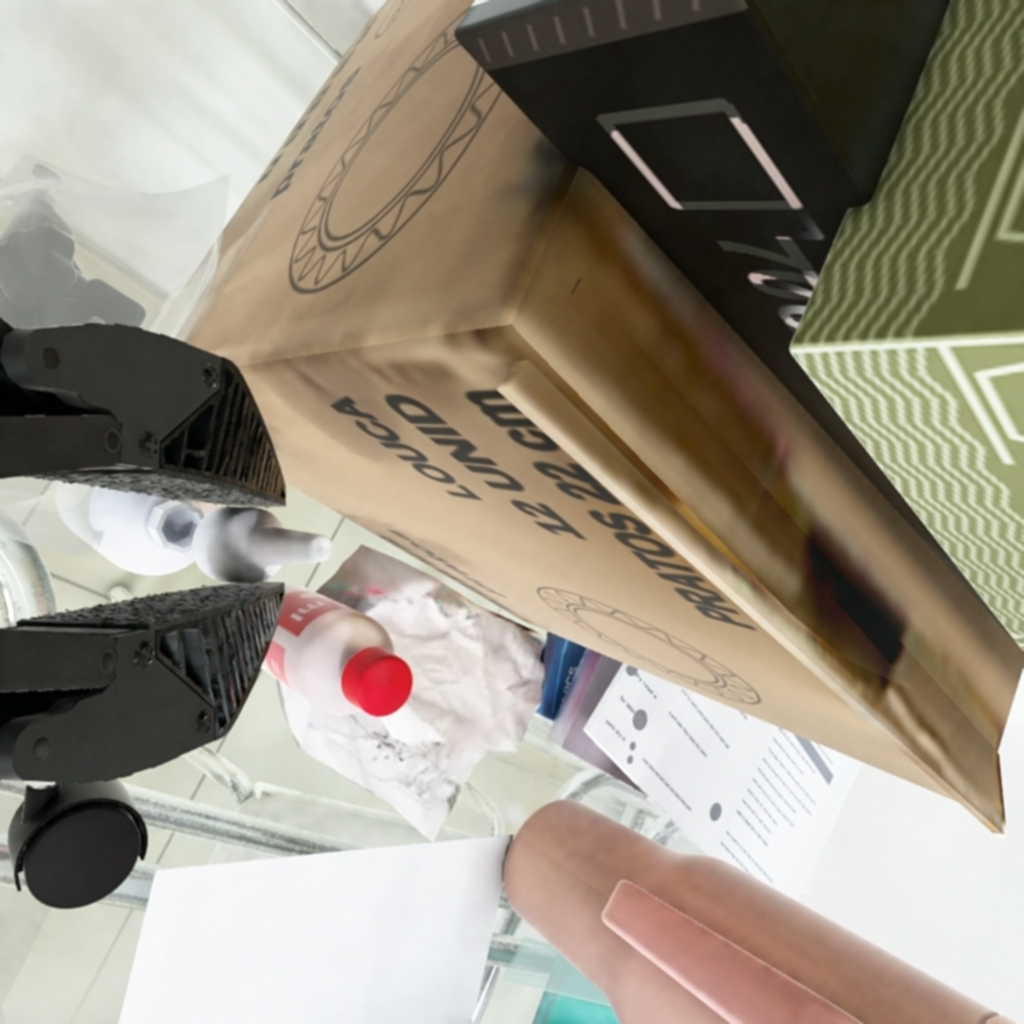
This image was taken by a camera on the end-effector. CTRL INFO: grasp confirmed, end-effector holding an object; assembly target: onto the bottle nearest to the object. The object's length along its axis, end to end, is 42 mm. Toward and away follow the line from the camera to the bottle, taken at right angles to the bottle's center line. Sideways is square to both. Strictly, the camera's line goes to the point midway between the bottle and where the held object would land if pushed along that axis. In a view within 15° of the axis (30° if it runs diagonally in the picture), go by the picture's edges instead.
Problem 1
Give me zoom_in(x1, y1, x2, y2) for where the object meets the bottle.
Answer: zoom_in(100, 420, 400, 720)
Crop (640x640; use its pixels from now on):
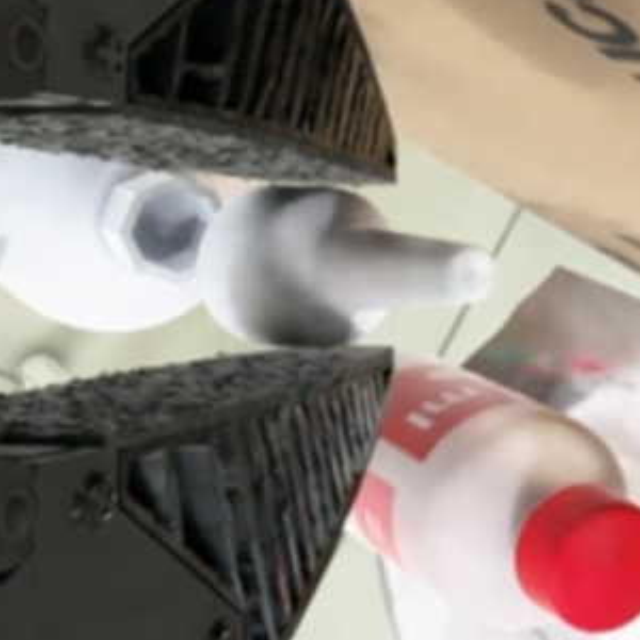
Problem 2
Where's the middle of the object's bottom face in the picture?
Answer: (271, 265)
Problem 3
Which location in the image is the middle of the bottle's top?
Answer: (177, 231)
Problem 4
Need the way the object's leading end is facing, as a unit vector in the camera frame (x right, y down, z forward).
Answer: [-0.75, 0.01, 0.66]
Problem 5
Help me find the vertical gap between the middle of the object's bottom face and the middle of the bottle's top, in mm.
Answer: 33.9 mm
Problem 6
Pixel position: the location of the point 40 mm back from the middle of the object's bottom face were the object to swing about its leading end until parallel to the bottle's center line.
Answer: (395, 317)
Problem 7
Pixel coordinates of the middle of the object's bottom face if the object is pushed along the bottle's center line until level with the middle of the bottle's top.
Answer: (194, 232)
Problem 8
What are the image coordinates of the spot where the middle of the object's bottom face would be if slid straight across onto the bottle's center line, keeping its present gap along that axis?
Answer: (252, 263)
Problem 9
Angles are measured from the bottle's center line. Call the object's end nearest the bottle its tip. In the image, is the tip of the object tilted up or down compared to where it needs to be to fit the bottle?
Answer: down
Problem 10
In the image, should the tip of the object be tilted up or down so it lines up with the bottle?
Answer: up
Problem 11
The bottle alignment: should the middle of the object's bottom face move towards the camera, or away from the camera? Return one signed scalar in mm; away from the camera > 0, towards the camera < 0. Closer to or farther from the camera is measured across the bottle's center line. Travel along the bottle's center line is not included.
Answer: -2.1
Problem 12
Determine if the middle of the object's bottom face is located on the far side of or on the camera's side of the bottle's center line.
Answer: far side
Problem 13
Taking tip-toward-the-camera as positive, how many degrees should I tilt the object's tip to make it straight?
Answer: -7 degrees
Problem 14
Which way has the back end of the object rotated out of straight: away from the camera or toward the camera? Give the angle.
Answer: Away from the camera, 7°
